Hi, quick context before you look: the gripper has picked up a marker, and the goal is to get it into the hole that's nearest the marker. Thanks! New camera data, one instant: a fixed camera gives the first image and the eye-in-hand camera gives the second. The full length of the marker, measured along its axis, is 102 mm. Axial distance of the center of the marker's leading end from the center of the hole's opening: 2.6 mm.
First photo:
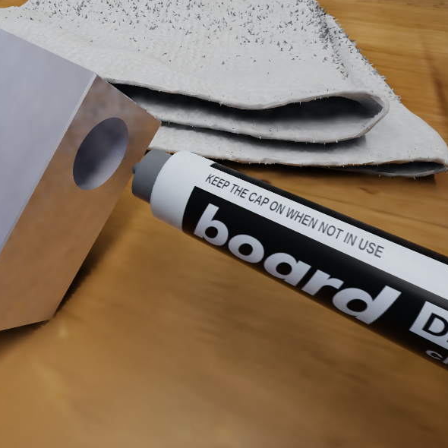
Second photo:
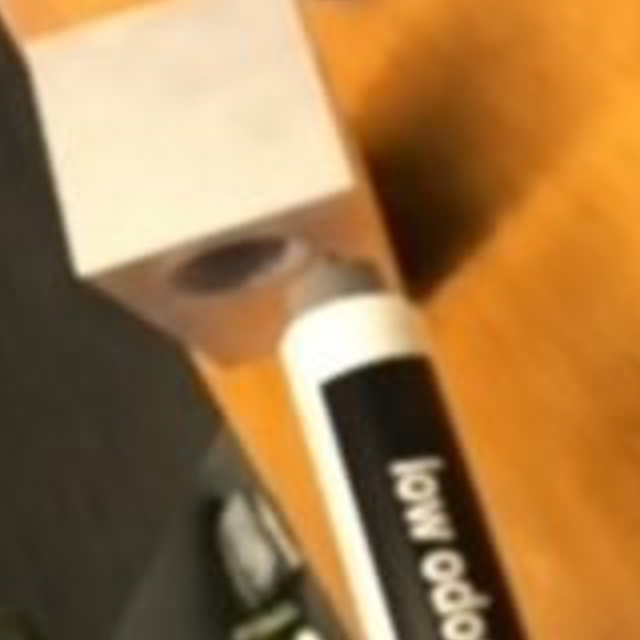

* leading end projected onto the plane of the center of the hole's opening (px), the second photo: [321, 238]
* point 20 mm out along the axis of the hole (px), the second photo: [276, 403]
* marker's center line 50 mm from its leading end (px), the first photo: [346, 265]
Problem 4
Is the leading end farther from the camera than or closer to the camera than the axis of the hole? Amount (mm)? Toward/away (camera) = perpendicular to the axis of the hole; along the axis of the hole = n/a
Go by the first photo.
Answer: farther, 11.9 mm
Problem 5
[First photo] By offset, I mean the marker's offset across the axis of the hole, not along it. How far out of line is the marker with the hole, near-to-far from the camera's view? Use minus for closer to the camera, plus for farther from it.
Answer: +11.9 mm
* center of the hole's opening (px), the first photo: [102, 154]
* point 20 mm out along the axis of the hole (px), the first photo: [170, 197]
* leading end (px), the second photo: [326, 255]
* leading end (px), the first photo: [133, 166]
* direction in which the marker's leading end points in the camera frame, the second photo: [-0.34, -0.86, 0.37]
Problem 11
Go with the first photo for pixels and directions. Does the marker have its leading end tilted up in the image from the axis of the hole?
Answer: no
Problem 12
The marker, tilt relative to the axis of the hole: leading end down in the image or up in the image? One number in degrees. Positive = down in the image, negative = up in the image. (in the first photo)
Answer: 5.6
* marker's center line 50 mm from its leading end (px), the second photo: [442, 615]
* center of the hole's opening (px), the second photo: [238, 267]
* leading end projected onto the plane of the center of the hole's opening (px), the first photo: [125, 162]
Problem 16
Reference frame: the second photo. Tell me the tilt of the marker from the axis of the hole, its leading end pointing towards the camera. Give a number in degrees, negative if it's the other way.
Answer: -5.7
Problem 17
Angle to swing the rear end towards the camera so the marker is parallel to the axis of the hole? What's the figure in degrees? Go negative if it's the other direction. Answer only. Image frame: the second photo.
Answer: -5.7
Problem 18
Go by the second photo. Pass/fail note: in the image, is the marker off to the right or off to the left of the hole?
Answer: Off to the right
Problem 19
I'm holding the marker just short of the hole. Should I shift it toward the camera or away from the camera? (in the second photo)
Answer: I should shift it away from the camera.
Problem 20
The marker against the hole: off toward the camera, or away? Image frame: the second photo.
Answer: toward the camera
